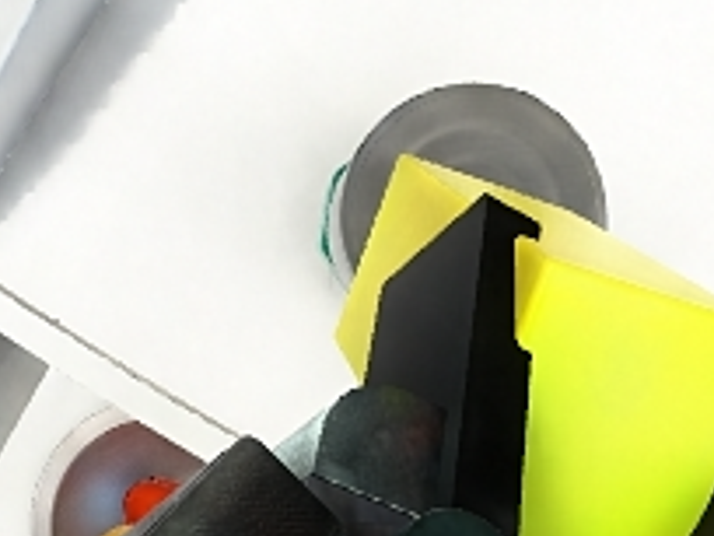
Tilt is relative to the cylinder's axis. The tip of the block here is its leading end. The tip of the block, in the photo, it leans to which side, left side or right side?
left
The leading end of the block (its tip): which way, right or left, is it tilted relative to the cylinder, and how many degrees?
Left, 8°
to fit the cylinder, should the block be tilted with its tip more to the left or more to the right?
right
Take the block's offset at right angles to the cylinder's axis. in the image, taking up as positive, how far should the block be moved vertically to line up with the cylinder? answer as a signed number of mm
+8 mm
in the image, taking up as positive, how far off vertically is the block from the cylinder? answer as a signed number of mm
-8 mm
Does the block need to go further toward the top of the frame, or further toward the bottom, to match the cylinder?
Further toward the top
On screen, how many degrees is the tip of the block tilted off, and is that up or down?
15°, up
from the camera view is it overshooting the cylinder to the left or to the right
to the left
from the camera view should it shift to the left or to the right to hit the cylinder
to the right
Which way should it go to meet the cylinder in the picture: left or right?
Right
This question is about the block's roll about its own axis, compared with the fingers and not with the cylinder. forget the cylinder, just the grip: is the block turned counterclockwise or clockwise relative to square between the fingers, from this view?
counterclockwise
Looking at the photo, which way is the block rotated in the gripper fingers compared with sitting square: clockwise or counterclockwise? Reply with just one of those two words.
counterclockwise
